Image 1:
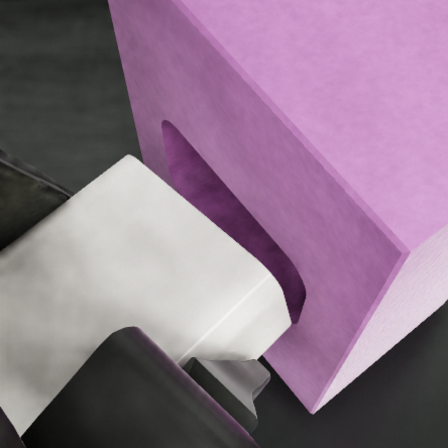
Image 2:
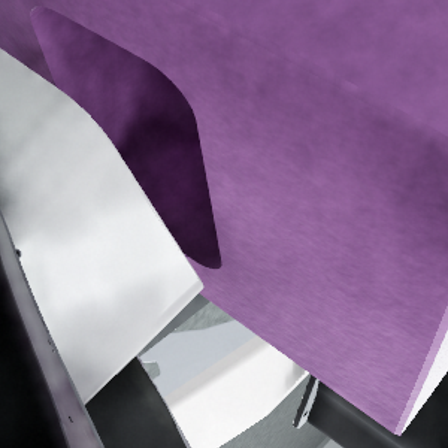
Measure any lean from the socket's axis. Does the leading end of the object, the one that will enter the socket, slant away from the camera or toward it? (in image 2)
toward
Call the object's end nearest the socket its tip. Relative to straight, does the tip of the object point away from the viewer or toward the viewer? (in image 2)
toward
